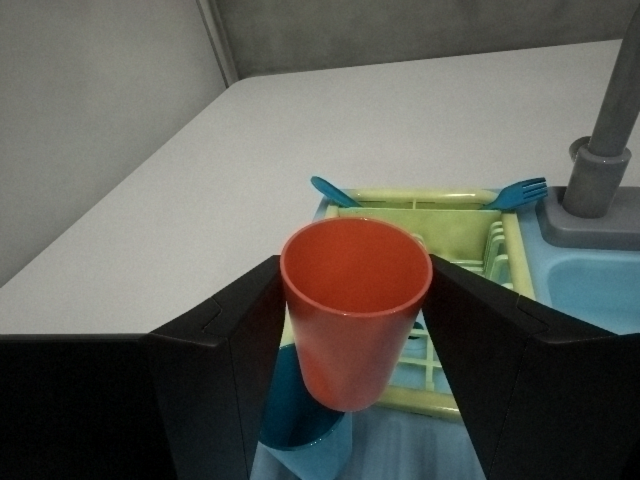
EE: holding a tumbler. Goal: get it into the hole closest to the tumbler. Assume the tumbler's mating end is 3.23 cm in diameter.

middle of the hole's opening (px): [295, 390]
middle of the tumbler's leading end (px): [345, 370]
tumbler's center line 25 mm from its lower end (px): [349, 325]
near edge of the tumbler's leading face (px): [361, 411]
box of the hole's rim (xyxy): [245, 344, 346, 446]
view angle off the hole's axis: 29.8°
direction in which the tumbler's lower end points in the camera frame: [-0.01, 0.79, 0.61]
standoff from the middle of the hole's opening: 0.0054 m
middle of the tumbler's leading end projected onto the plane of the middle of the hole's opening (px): [346, 378]
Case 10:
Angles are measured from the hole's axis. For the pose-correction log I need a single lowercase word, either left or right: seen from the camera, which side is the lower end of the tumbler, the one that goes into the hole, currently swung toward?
left
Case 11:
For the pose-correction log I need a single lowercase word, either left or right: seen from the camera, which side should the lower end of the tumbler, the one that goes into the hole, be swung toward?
right
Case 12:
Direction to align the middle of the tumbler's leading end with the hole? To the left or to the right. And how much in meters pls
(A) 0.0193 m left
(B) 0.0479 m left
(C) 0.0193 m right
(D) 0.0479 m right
A
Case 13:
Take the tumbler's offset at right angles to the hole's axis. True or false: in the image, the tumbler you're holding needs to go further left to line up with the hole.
True
